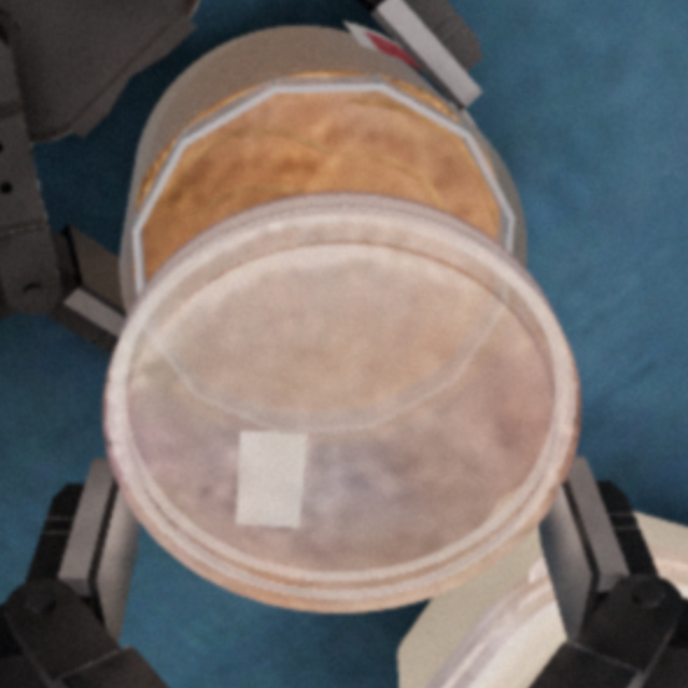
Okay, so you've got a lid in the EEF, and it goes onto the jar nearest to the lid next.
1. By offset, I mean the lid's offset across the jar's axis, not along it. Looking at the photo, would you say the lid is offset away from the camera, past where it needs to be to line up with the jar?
Yes
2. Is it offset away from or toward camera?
Away
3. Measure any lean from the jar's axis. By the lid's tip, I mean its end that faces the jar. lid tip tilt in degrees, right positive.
6.0
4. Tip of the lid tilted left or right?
Right
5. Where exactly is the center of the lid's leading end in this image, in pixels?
[341, 407]
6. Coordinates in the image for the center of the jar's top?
[327, 271]
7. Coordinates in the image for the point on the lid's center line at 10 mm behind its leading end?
[343, 437]
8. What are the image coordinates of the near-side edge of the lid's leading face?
[286, 195]
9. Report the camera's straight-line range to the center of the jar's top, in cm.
19.9 cm
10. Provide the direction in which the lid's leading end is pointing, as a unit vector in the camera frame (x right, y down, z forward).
[-0.06, -0.35, 0.93]
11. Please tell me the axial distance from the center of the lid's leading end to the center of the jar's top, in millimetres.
24 mm
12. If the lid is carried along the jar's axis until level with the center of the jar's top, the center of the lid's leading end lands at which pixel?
[326, 347]
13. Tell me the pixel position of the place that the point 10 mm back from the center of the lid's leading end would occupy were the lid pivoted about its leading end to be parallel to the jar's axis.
[348, 436]
